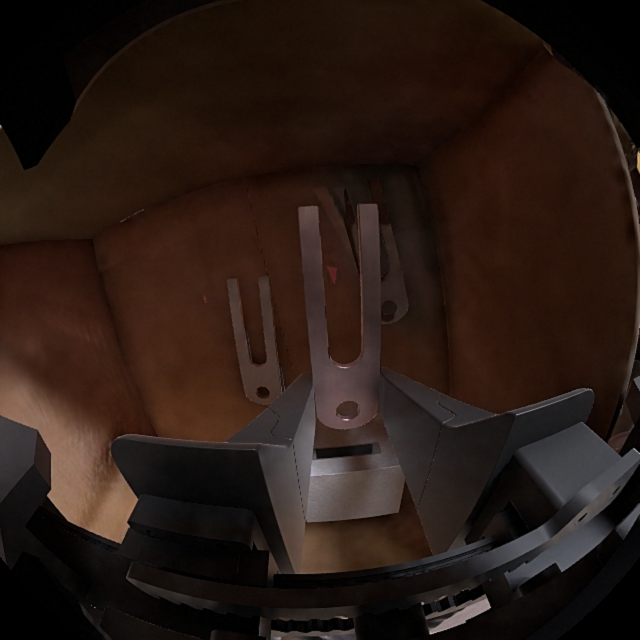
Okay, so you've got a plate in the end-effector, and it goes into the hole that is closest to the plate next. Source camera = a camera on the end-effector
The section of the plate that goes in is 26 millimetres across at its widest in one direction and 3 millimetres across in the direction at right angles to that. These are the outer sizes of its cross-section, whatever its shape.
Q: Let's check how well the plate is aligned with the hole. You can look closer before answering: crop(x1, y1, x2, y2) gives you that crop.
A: crop(160, 180, 550, 570)
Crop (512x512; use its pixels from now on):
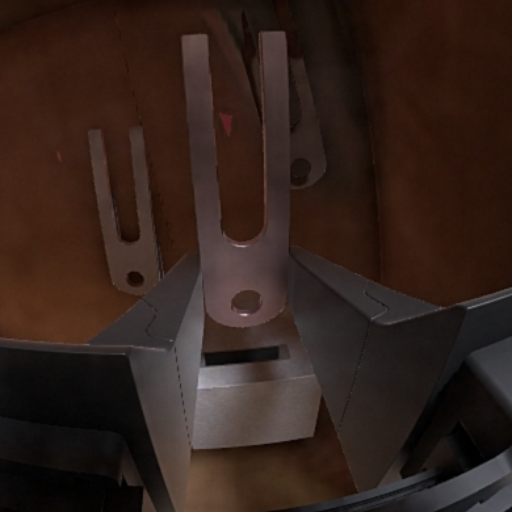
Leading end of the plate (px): (246, 324)
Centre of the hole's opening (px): (242, 356)
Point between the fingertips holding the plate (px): (236, 266)
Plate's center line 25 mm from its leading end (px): (244, 258)
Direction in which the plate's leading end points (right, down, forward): [0.07, 0.95, 0.29]
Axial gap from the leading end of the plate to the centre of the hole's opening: 28 mm
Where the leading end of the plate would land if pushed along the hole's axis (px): (248, 380)

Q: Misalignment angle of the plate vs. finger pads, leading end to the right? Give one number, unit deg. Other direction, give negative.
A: 1

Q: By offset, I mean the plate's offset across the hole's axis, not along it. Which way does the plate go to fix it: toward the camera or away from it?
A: Away from the camera, 13 mm.

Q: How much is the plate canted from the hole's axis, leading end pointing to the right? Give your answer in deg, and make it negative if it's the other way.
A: -1
